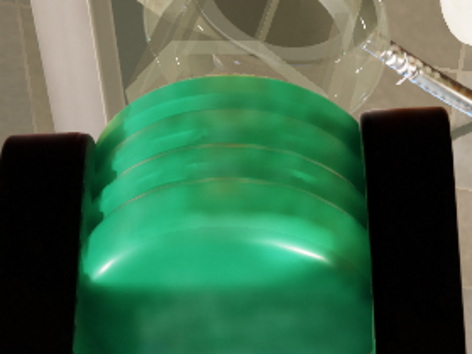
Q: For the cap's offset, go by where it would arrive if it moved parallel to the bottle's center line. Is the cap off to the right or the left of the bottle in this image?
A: The right
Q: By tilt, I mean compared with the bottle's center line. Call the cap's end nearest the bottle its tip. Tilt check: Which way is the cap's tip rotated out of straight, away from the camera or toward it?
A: The tip is rotated 4° toward the camera.
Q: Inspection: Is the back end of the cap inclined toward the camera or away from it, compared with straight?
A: The back end is inclined 4° away from the camera.
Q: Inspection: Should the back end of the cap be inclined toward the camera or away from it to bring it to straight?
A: The back end should be inclined 4° toward the camera.
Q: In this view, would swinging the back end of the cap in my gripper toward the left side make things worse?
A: No
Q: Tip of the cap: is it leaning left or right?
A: Left.
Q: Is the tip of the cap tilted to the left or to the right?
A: The tip is tilted to the left.
